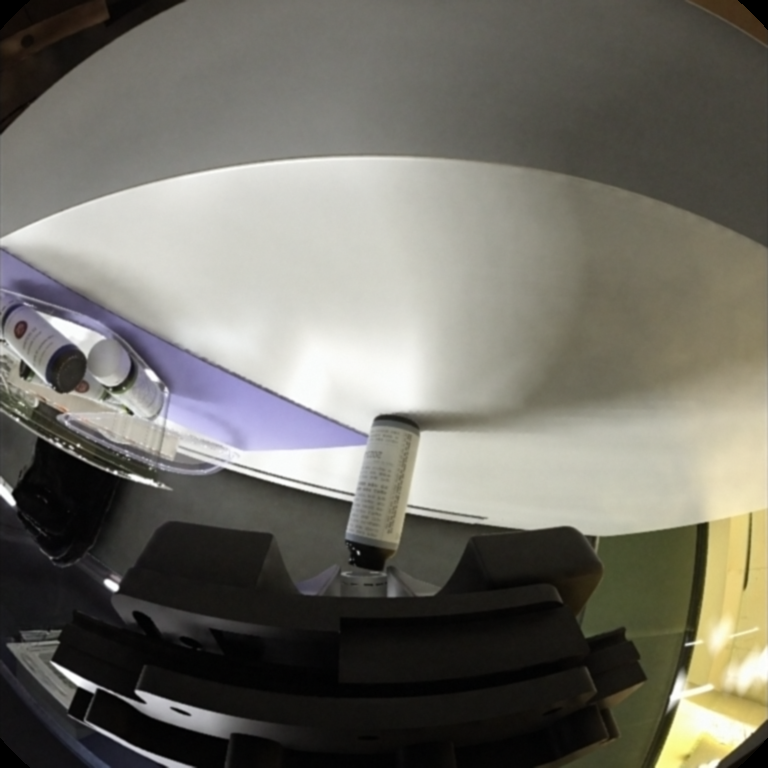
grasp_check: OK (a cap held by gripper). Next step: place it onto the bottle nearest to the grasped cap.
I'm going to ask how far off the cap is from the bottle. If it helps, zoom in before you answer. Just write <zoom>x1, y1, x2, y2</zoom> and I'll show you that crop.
<zoom>310, 530, 410, 630</zoom>
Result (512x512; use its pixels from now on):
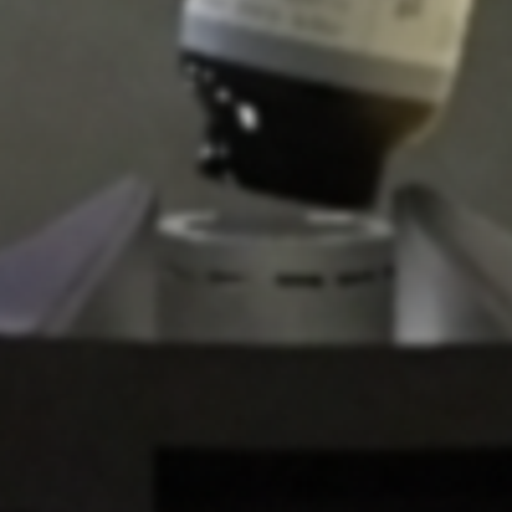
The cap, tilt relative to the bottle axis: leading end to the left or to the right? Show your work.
Leading end at (276, 226)
10 mm back along its center line: (275, 335)
If it were straight, that would be at (251, 332)
The difference has a component of 23.2 px to the right
At about 11.56 px/mm, that's 23.2 / 11.56 = 2.0 mm
Its rear end leans asin(2.0 / 10) = 12° that way, so its leading end points to the left
So: Left
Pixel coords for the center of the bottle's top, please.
(286, 190)
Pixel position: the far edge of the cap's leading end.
(279, 213)
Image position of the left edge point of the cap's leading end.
(154, 222)
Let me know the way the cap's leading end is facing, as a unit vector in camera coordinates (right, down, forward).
[0.01, -0.92, 0.39]
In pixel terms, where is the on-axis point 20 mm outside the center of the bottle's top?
(237, 400)
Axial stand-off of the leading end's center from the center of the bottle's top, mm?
3.5 mm
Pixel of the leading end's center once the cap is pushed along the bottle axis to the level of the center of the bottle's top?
(285, 189)
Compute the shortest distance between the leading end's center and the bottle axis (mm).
0.4 mm
